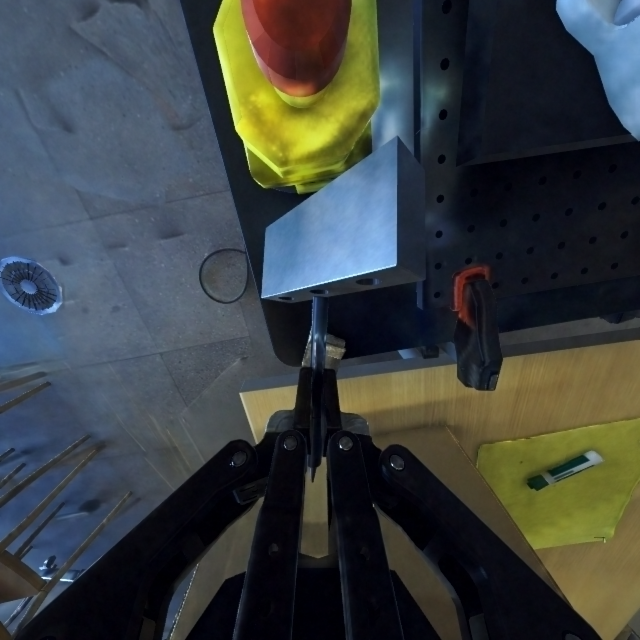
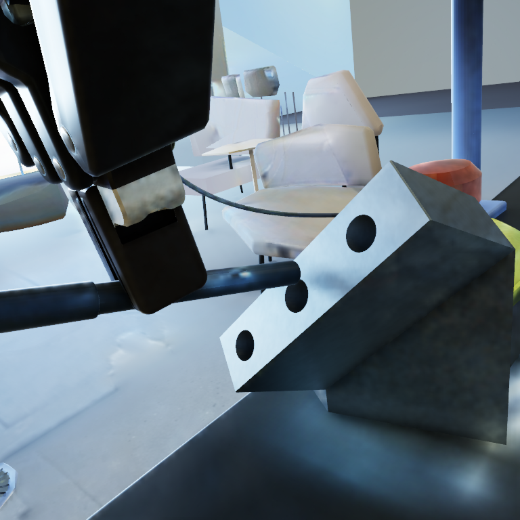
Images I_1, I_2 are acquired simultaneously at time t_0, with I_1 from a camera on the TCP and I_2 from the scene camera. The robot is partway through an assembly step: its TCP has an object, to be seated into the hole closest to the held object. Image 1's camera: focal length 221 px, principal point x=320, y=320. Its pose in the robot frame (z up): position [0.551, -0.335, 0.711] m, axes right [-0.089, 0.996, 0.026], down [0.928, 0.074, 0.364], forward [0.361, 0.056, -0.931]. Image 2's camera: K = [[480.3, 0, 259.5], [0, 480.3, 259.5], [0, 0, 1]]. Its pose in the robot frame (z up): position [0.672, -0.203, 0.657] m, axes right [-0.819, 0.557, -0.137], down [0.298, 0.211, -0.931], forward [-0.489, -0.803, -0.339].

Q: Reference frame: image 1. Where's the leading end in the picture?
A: x=320, y=296
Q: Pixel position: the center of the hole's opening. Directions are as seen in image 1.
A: x=319, y=291
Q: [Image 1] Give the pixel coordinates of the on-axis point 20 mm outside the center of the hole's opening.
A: x=318, y=326
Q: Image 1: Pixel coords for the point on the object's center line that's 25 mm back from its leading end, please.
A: x=318, y=341
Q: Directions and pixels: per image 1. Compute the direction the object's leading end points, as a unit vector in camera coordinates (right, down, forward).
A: [0.05, -0.99, -0.14]
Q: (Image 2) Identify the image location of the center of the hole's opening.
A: x=296, y=295
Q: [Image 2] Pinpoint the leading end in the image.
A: x=293, y=272
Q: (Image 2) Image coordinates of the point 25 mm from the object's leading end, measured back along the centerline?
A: x=232, y=280
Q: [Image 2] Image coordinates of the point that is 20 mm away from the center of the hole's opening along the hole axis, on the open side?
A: x=251, y=289
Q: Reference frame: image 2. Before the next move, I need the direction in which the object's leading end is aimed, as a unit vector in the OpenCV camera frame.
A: [0.81, -0.09, 0.58]
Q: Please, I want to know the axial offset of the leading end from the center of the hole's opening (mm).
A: 4.4
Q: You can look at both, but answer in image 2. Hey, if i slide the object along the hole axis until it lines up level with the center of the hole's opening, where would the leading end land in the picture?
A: x=302, y=274
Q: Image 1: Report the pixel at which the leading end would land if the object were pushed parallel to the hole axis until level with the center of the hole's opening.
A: x=321, y=288
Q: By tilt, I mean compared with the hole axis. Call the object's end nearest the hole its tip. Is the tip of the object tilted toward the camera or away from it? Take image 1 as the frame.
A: toward
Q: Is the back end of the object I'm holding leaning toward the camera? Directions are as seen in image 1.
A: No.
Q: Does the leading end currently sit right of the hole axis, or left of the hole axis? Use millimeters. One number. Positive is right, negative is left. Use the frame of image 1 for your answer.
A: +0.8
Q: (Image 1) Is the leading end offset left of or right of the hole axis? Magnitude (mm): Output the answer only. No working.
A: 0.8 mm right
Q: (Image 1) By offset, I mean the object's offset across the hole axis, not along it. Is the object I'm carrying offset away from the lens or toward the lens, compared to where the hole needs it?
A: It's offset toward the lens.
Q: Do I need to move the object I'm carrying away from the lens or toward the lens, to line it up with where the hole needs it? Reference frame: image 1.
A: I need to move it away from the lens.
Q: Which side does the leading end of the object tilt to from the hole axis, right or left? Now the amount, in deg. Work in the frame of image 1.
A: 0.5° right
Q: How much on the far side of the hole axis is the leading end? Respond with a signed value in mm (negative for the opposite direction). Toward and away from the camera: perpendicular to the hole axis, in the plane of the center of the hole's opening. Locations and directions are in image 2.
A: -1.5
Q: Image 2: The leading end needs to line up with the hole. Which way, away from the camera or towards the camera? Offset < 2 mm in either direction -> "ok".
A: ok
